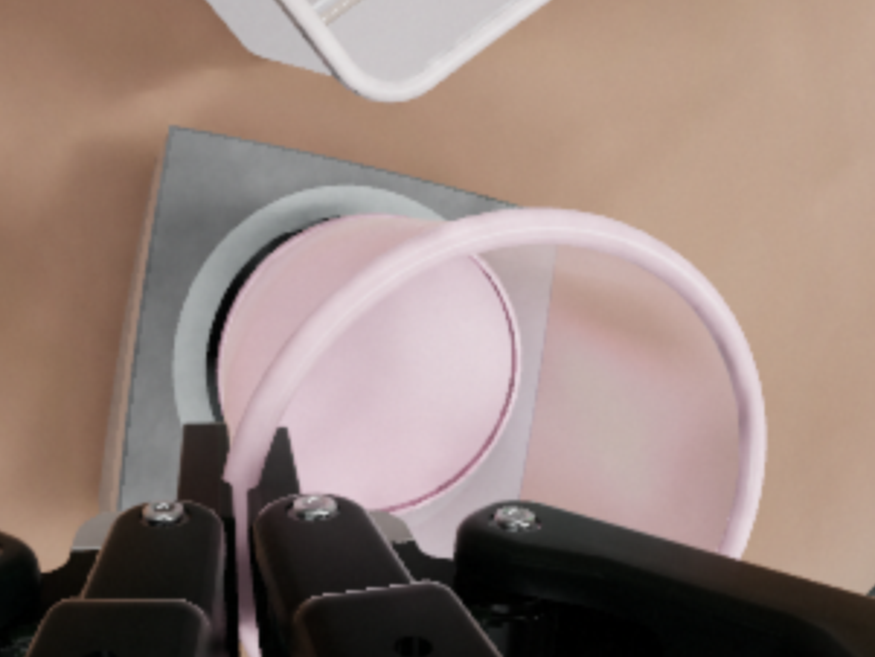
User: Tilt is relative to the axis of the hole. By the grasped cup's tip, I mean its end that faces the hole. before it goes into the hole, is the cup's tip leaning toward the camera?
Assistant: no
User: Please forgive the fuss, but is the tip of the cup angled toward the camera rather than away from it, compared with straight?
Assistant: No
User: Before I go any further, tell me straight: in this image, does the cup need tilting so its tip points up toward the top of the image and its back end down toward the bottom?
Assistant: No
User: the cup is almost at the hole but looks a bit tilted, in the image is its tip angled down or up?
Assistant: its tip is angled up.
